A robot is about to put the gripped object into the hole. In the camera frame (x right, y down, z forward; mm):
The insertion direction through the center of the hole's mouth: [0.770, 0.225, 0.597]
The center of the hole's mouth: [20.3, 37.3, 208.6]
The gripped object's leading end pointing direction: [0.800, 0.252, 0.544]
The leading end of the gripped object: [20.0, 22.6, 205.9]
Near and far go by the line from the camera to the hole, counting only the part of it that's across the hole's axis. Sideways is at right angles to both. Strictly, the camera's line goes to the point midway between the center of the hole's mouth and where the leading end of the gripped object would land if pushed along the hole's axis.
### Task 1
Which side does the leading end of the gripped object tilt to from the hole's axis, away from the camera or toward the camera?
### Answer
toward

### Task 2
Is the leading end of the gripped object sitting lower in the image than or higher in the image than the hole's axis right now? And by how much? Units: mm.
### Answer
higher, 14 mm

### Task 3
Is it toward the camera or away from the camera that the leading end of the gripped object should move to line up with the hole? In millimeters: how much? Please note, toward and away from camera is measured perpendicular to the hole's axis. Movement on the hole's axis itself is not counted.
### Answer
away, 2 mm

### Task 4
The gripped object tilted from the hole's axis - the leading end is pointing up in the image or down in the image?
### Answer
down
